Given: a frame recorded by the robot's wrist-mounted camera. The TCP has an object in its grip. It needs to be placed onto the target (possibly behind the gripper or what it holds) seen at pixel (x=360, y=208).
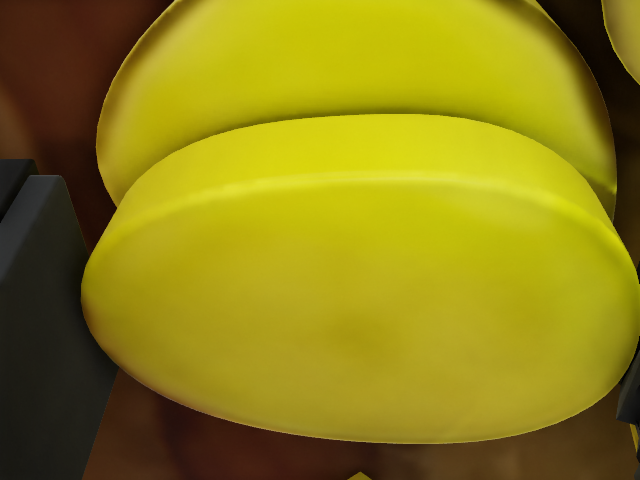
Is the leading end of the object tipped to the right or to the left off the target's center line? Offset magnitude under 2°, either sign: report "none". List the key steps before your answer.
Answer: Leading end at x=360, y=262
10 mm back along its center line: x=360, y=333
If it were straight, that would be at x=360, y=329
The difference has a component of 0.9 px to the right
At about 9.82 px/mm, that's 0.9 / 9.82 = 0.1 mm
Its tail end leans asin(0.1 / 10) = 1° that way, so its leading end points to the left
Final answer: none
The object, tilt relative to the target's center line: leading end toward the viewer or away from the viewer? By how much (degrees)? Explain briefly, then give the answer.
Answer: If it were straight, the object would be seen about 43° from end-on
It's seen about 47° from end-on
Its tail end leans 47 - 43 = 4° away from the viewer, so its leading end points toward the viewer
Final answer: 4° toward
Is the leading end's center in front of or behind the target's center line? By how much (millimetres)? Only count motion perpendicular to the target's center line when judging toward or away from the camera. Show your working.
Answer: Leading end at x=360, y=262, target at x=360, y=208
Gap along the axis ≈ 3.1 mm
Pushed straight on, it lands at x=361, y=244
Its miss has a component of 35.5 px away from the viewer
Scale that way ≈ 6.8 px/mm
Offset = 35.5 / 6.8 = 5.2 mm
Final answer: 5.2 mm behind
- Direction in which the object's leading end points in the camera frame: [0.04, -0.71, 0.70]
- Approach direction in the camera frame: [0.05, -0.66, 0.75]
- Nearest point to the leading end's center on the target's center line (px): x=360, y=226
